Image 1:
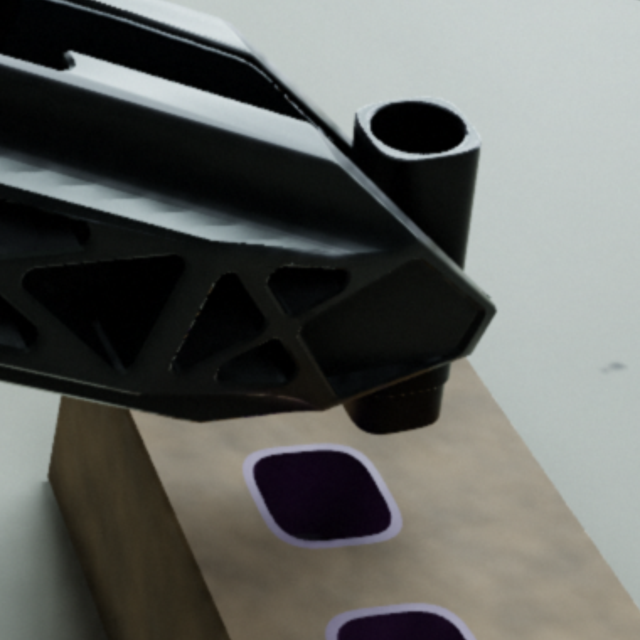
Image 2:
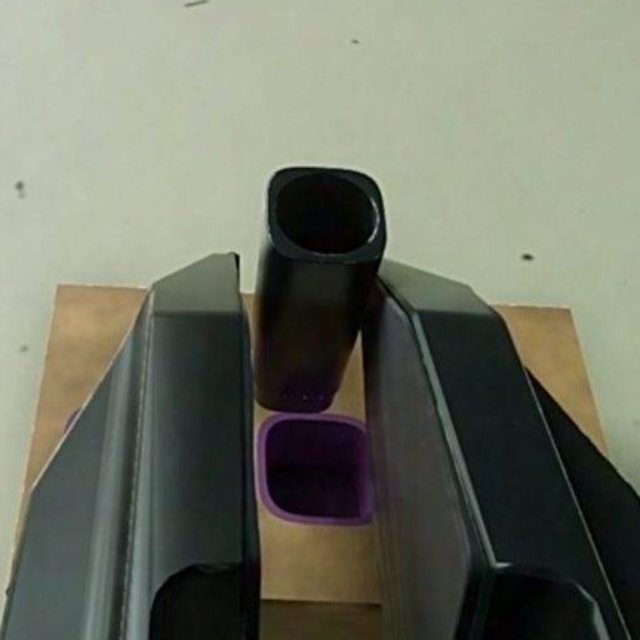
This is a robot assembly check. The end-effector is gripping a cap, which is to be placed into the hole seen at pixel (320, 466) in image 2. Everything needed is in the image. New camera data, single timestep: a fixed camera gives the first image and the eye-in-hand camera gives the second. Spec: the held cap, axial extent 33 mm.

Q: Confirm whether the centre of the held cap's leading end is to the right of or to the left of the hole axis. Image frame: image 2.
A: Left
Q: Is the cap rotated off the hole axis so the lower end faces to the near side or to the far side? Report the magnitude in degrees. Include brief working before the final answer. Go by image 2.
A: Lower end at (291, 377)
30 mm back along its center line: (322, 230)
If it were straight, that would be at (324, 200)
The difference has a component of 28.9 px to the near side
At about 7.83 px/mm, that's 28.9 / 7.83 = 3.7 mm
Its back end leans asin(3.7 / 30) = 7° that way, so its lower end points to the far side
Answer: Far side, 7°
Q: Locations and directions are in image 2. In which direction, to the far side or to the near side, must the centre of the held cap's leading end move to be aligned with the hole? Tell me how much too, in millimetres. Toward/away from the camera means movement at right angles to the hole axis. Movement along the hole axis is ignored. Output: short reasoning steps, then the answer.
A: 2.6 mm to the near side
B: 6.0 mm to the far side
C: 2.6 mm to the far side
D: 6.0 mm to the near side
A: Image 2: lower end at (291, 377), hole at (320, 466)
Image 1: lower end at (386, 404), hole at (321, 494)
Let g be the gap along the axis, d the offset away from image 2's camera, and s the offset to the right in image 2
s ≈ -5.4 mm
In image 2 it looks 8.9 mm out along the axis: 0.5 g + 0.87 d + 0.04 s = 8.9
In image 1 it looks 10.4 mm out along the axis: 0.78 g + 0.19 d - 0.59 s = 10.4
Solving: g = 7.8 mm, d = 6.0 mm
Answer: D
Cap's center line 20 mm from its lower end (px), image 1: (405, 242)
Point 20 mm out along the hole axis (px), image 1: (361, 333)
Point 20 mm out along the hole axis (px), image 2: (344, 371)
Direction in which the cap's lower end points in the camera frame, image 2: [-0.03, 0.56, 0.83]
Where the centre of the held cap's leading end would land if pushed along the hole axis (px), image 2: (285, 413)
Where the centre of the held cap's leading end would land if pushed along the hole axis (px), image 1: (371, 463)
